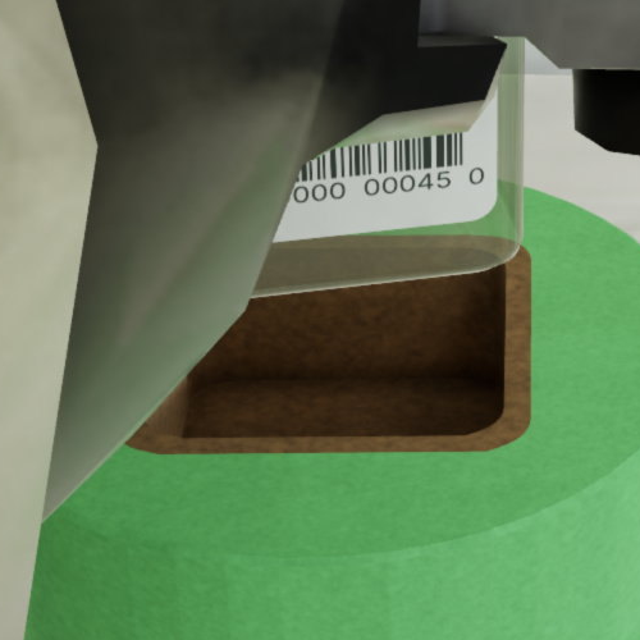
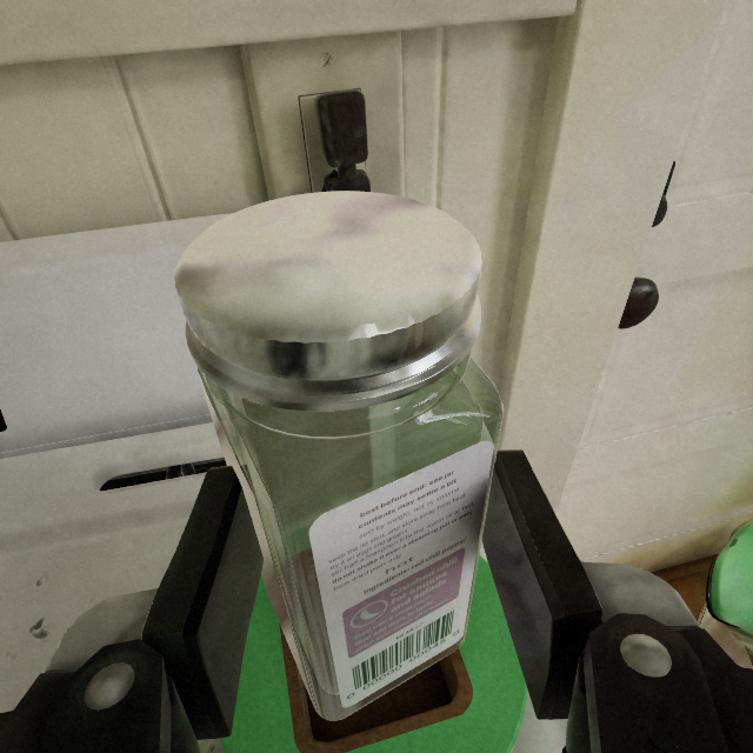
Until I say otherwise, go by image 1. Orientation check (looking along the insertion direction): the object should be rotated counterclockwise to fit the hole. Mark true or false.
False
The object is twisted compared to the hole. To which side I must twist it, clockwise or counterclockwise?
Clockwise
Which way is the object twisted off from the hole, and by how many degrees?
Counterclockwise, 14°
